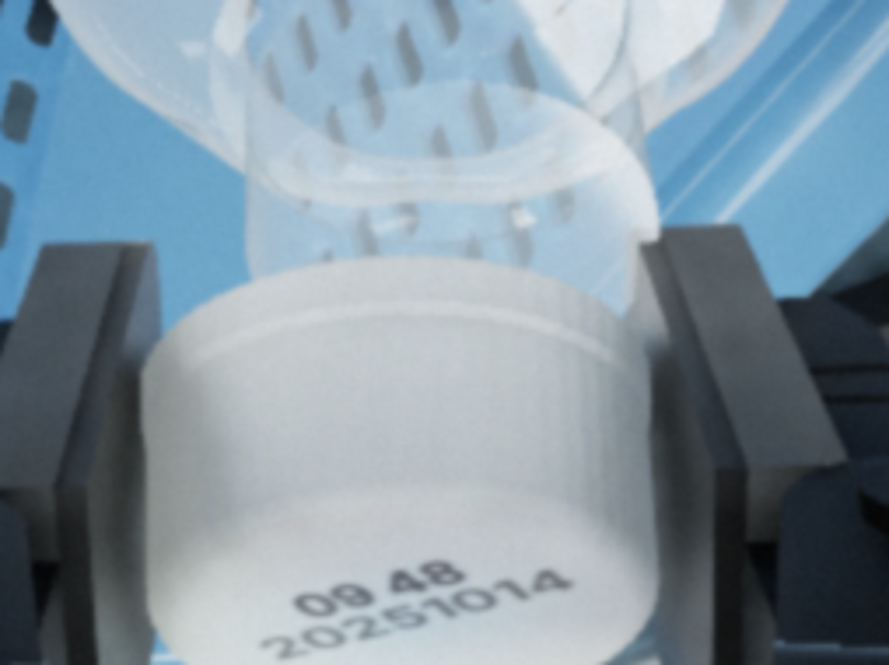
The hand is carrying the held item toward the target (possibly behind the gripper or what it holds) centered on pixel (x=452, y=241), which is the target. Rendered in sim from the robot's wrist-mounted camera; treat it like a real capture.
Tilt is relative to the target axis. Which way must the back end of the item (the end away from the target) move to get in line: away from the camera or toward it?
Toward it

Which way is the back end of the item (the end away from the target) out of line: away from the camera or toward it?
Away from the camera

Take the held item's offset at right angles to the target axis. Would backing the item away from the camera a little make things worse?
Yes

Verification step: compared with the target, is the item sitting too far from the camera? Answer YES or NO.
YES

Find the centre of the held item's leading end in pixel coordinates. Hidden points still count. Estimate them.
[394, 389]

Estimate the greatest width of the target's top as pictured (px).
414 px

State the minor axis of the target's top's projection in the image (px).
305 px

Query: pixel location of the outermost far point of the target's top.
[459, 387]

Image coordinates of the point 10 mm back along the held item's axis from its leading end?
[400, 541]

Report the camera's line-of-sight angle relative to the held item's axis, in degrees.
61 deg

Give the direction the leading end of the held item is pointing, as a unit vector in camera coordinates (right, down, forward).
[-0.03, -0.81, 0.59]

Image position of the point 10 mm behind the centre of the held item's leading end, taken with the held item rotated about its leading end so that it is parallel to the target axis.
[400, 516]

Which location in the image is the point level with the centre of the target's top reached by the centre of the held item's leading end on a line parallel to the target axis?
[391, 321]
